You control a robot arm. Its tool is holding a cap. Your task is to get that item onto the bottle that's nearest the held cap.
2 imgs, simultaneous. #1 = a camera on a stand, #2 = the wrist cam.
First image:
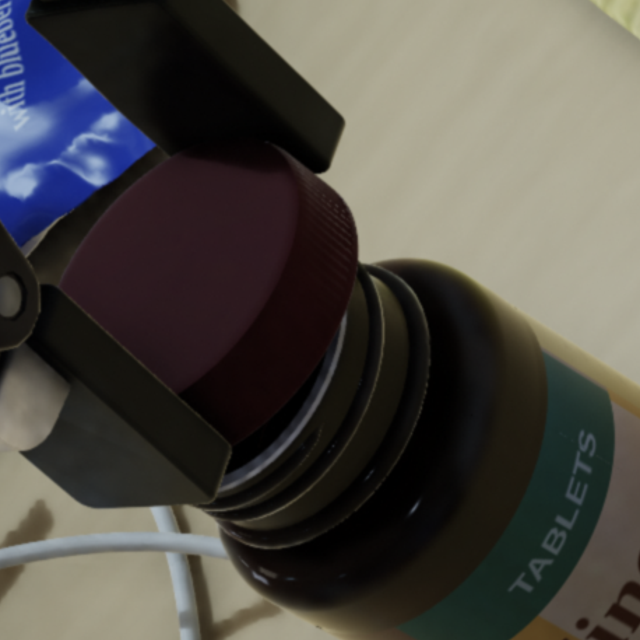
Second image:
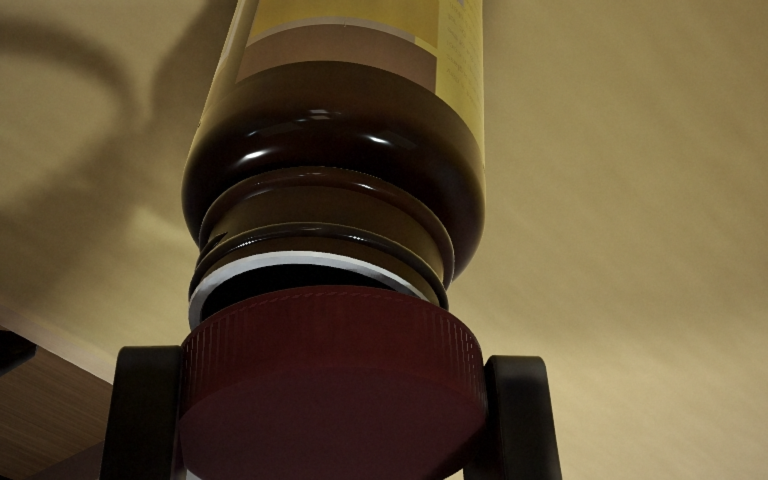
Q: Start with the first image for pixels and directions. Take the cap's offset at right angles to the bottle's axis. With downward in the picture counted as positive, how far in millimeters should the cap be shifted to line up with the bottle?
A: +3.1 mm

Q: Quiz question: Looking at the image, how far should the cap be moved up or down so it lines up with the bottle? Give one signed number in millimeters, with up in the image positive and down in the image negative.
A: -3.1 mm

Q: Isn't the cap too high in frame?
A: Yes

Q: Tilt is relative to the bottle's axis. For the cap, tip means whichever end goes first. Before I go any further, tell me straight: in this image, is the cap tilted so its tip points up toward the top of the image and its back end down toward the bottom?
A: No
